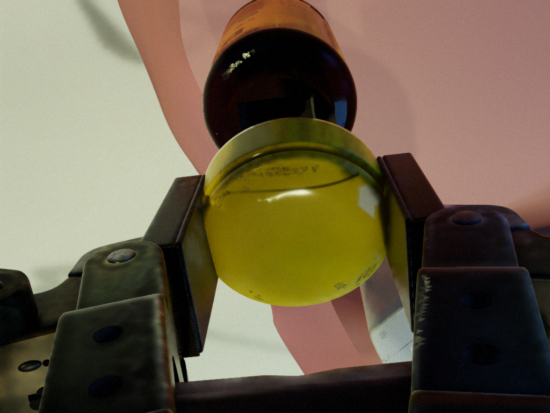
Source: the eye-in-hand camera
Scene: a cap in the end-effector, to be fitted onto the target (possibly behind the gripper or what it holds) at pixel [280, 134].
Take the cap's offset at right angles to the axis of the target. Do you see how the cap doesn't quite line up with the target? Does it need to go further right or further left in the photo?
It needs to go further left.

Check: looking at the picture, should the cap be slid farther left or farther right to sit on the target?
Farther left

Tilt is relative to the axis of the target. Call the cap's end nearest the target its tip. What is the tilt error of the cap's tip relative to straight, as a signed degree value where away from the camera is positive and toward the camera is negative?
-10.7°

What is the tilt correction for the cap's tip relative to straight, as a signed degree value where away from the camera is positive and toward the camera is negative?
+10.7°

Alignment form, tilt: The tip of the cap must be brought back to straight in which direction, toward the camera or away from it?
The tip must be brought back 10.7° away from the camera.
